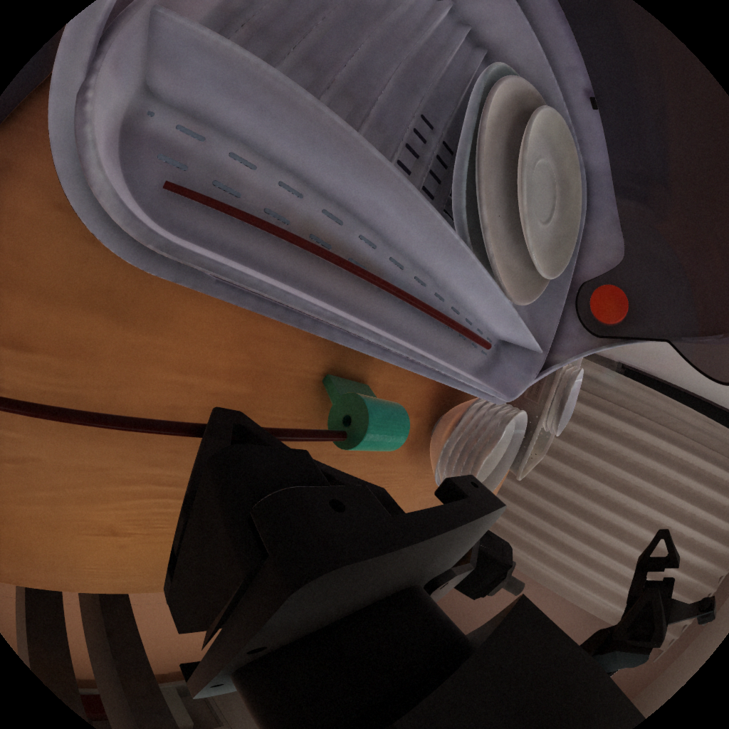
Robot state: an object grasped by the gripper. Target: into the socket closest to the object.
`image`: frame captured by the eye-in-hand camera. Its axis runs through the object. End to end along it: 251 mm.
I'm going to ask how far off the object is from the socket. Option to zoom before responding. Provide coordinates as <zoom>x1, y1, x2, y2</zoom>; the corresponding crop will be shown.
<zoom>290, 380, 390, 480</zoom>
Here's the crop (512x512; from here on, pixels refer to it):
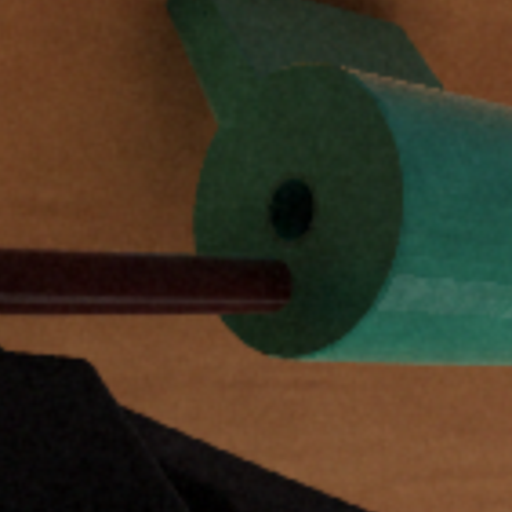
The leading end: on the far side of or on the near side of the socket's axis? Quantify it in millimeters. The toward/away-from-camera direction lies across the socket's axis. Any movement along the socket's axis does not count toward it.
2.4 mm to the near side
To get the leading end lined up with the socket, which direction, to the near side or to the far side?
Far side
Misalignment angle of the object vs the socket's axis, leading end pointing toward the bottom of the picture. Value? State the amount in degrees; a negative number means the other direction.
-3
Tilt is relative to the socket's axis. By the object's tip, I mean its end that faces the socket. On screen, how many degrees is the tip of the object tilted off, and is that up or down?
3°, up
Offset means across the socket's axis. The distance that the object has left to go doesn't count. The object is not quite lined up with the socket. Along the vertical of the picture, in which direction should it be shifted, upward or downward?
Upward
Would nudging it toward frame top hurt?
No
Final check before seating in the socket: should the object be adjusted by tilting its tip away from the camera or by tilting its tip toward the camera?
It should be adjusted by tilting its tip 4° toward the camera.
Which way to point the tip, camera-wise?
Toward the camera.
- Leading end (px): (271,284)
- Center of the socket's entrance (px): (291,209)
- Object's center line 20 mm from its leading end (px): (146,283)
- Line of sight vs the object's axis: 41°
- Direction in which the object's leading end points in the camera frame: [0.61, 0.17, 0.77]
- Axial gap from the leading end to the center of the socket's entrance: 4.3 mm
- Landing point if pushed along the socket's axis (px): (297,287)
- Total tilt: 5°
